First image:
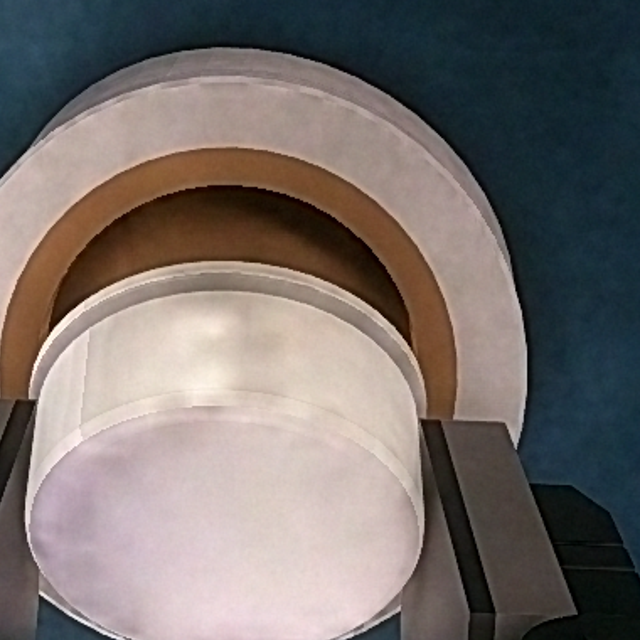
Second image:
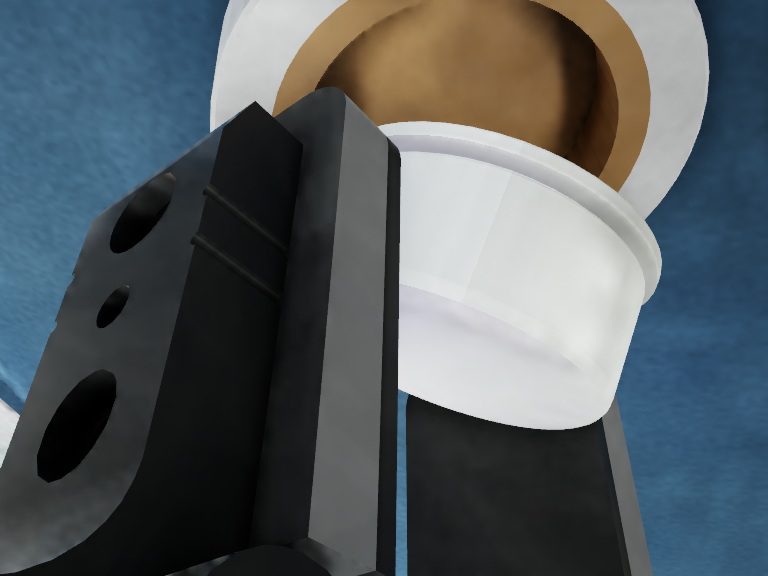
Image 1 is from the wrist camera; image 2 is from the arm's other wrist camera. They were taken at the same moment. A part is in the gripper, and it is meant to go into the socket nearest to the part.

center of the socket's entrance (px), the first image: (226, 375)
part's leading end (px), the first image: (227, 404)
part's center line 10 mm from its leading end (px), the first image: (223, 501)
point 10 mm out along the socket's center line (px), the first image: (223, 401)
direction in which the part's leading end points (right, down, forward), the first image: [0.05, -0.65, 0.76]
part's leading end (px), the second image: (488, 229)
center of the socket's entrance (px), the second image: (460, 145)
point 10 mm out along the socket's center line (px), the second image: (475, 205)
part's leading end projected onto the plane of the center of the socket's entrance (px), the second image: (467, 144)
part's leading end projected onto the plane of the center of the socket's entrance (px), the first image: (230, 368)
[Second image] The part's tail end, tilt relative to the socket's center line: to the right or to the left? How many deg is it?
left, 30 degrees
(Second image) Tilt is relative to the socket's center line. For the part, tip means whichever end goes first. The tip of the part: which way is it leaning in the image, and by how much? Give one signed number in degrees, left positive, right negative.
-30°
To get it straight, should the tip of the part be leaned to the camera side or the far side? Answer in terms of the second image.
Lean it 16° to the far side.
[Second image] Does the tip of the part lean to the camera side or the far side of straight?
It leans to the camera side, by 16°.
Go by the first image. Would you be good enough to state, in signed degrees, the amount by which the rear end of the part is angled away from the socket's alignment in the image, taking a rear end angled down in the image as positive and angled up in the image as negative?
+34°
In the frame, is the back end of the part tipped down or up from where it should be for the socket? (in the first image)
down
